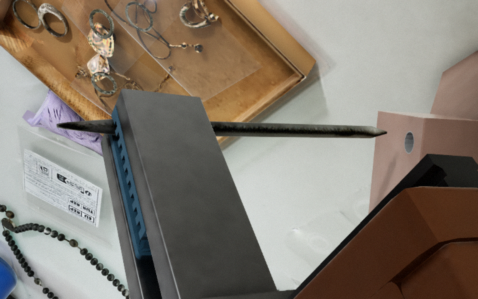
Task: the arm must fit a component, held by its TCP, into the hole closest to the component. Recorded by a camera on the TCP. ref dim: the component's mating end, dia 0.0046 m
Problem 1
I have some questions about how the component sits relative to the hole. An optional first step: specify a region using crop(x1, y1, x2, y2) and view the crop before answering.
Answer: crop(320, 70, 440, 190)
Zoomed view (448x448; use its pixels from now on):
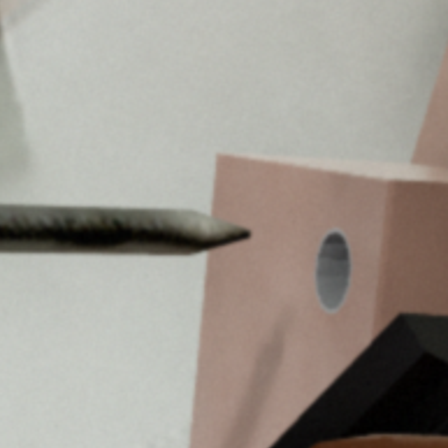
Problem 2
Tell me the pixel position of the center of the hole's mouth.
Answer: (332, 270)
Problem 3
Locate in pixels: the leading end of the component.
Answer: (247, 233)
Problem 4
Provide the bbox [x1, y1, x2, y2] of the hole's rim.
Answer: [316, 231, 350, 309]
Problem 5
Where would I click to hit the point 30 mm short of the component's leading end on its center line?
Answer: (26, 229)
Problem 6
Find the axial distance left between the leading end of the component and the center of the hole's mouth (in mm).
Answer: 9.3 mm
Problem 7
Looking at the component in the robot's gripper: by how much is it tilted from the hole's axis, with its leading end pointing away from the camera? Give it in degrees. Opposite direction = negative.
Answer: +26.4
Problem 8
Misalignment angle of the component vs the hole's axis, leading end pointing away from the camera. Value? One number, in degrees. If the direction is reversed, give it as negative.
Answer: +26.4
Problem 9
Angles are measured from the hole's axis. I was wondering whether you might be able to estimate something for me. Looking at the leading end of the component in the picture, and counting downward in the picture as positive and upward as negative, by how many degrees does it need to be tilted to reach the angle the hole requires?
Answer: +1.6°
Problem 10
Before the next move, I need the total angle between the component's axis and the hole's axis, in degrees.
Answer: 26.5°
